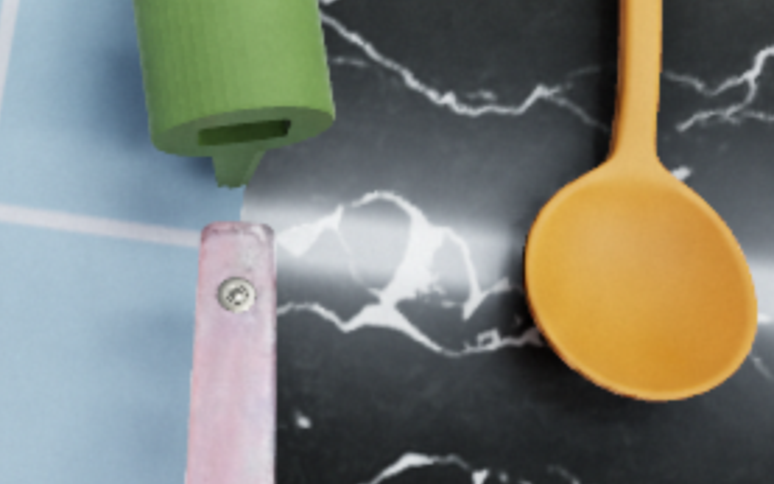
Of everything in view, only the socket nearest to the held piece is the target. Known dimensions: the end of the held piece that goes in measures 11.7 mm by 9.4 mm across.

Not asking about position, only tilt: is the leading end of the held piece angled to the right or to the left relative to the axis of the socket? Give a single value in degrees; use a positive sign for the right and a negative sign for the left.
9

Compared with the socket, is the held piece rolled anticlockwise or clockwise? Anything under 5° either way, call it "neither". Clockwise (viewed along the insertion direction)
neither

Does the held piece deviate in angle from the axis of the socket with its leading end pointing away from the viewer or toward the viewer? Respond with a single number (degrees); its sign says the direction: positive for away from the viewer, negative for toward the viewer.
20
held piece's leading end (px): (238, 232)
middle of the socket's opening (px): (243, 133)
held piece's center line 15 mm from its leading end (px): (235, 324)
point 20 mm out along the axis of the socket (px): (262, 263)
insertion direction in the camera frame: [-0.14, -0.98, 0.14]
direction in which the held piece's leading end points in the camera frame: [0.00, -0.88, 0.47]
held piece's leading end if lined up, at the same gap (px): (257, 230)
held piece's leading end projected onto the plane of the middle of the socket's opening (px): (225, 135)
